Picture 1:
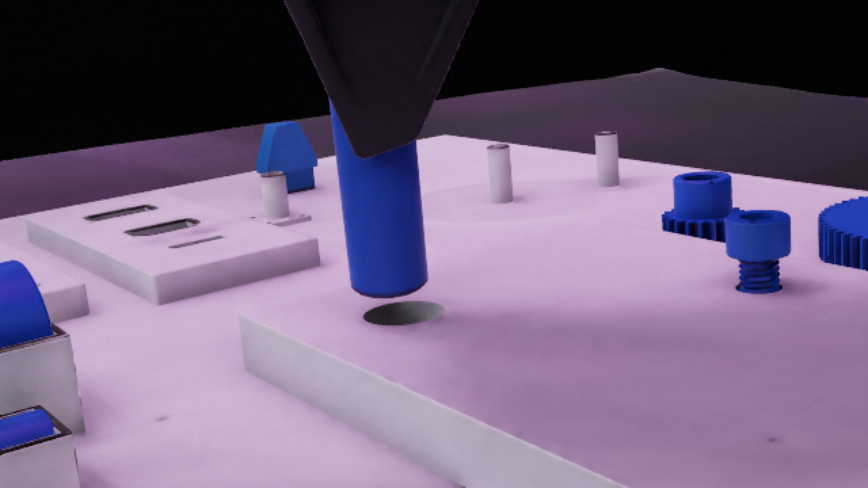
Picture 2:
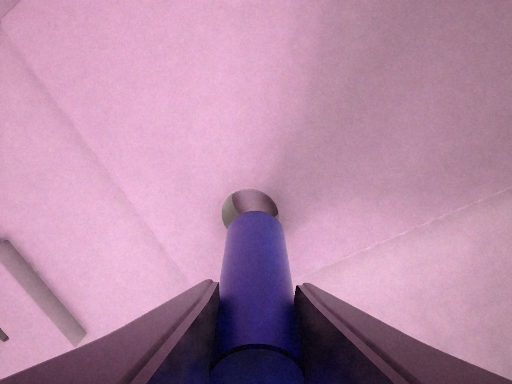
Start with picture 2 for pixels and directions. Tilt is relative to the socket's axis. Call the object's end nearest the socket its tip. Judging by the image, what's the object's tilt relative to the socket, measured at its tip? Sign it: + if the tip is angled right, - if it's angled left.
-9.2°
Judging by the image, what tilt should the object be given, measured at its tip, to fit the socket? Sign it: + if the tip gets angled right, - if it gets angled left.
9.2°
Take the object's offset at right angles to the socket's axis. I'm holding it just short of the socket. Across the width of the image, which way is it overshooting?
To the right.
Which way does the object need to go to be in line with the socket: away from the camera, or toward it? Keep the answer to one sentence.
It needs to go toward the camera.
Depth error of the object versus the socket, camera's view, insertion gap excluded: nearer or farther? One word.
farther
